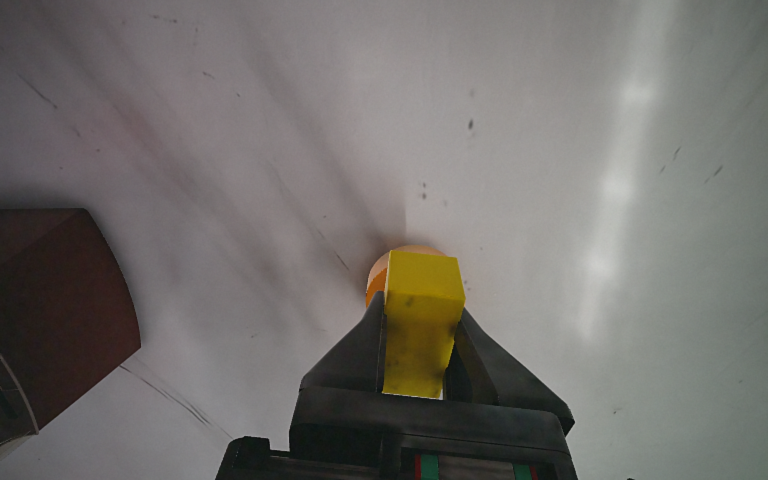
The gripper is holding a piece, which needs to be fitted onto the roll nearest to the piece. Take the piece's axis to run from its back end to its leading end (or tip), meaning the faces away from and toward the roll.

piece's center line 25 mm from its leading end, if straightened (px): [416, 340]
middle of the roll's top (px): [415, 303]
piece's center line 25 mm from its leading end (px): [415, 342]
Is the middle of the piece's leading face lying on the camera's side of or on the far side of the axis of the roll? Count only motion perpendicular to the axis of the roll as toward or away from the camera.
camera's side
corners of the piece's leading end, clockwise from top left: [390, 248], [457, 256], [435, 351], [377, 345]
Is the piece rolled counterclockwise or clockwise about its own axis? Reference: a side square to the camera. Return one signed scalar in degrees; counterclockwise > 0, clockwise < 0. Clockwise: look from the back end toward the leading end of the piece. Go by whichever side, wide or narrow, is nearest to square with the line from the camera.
-9.8
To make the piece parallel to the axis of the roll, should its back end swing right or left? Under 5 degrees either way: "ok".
ok
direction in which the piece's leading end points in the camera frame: [0.04, -0.50, 0.86]
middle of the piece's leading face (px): [414, 304]
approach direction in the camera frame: [0.04, -0.45, 0.89]
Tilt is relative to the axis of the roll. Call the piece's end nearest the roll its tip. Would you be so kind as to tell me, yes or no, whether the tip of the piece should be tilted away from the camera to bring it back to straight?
Yes
